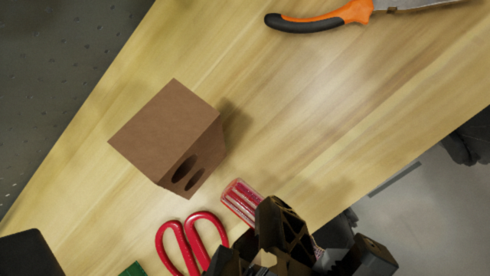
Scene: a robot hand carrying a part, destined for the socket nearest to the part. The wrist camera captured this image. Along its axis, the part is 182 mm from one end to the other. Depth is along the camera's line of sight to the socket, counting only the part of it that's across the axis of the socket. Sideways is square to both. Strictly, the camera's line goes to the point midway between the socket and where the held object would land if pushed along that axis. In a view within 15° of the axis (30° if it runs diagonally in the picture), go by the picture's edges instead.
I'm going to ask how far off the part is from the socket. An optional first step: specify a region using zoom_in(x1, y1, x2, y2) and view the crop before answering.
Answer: zoom_in(120, 90, 270, 240)
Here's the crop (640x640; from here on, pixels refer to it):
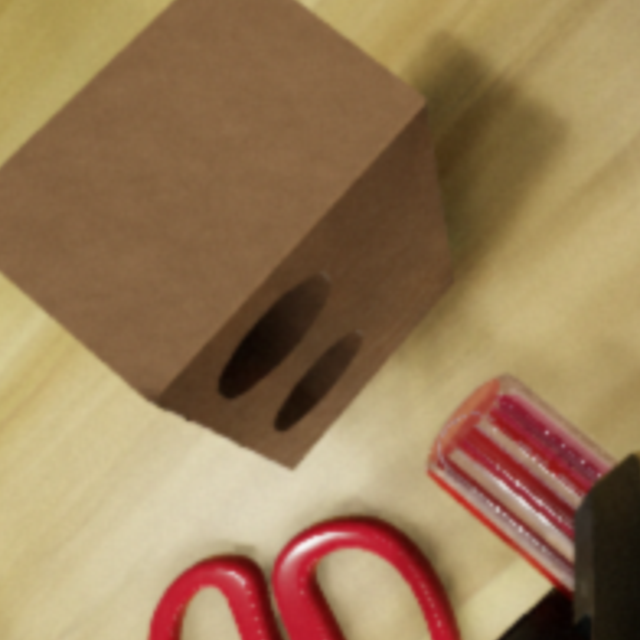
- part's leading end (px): [461, 417]
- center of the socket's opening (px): [277, 335]
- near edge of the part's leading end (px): [450, 406]
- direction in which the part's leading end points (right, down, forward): [-0.77, -0.56, 0.30]
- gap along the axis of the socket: 32 mm
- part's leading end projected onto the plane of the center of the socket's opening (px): [317, 299]

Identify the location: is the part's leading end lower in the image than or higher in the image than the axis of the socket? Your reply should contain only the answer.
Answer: higher

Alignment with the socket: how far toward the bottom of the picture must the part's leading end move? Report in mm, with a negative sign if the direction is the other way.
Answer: +9

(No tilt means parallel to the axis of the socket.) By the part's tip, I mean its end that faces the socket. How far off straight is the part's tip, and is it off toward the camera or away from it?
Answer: 7°, away from the camera

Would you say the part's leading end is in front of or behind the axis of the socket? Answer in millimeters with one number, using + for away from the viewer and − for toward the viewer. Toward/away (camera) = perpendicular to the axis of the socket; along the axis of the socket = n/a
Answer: +4
